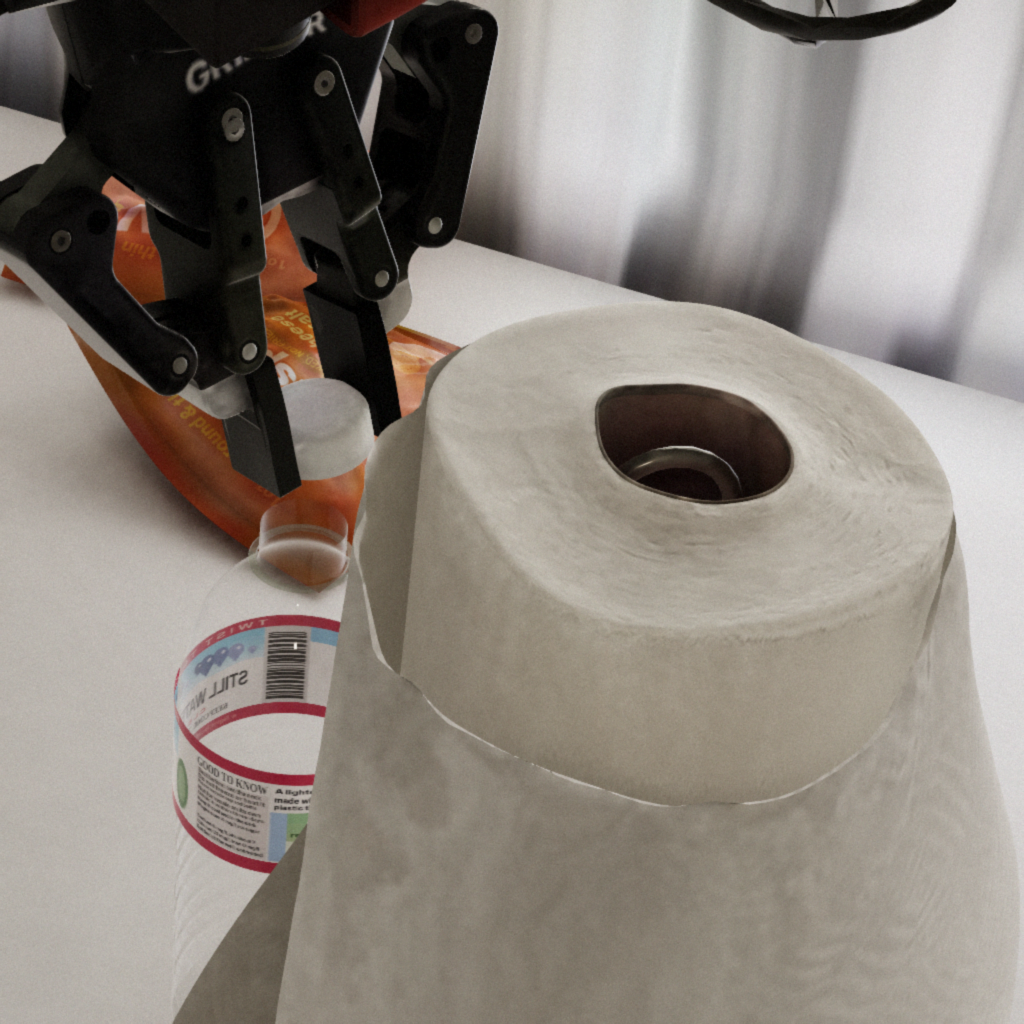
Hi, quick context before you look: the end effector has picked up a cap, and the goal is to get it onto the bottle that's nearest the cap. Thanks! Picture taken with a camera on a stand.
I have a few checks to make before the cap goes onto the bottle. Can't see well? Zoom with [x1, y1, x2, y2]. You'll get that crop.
[190, 350, 440, 600]
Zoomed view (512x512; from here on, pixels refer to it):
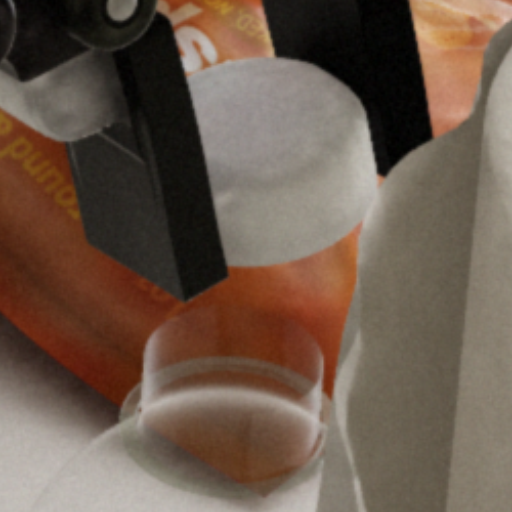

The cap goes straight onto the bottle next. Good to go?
No. Swing the cap's upper end 10° right, pivoting on its bottom. Move the cap 2.4 mm left and 1.3 mm towards the camera. Then push it straight on.

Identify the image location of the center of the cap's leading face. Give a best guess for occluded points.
(262, 196)

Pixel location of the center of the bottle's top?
(233, 359)

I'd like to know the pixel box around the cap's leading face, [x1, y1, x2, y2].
[146, 126, 378, 269]

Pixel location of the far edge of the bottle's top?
(236, 304)

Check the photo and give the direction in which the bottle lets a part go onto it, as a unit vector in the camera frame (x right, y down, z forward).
[-0.09, 0.79, 0.61]

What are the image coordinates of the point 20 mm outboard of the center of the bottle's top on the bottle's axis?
(240, 231)

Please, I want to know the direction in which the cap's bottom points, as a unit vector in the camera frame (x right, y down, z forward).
[0.07, 0.77, 0.63]

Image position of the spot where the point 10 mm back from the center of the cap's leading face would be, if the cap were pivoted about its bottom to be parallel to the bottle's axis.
(266, 130)

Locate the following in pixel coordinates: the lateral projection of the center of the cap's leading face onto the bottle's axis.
(242, 201)

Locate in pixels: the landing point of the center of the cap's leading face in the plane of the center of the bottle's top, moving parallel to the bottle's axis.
(253, 354)
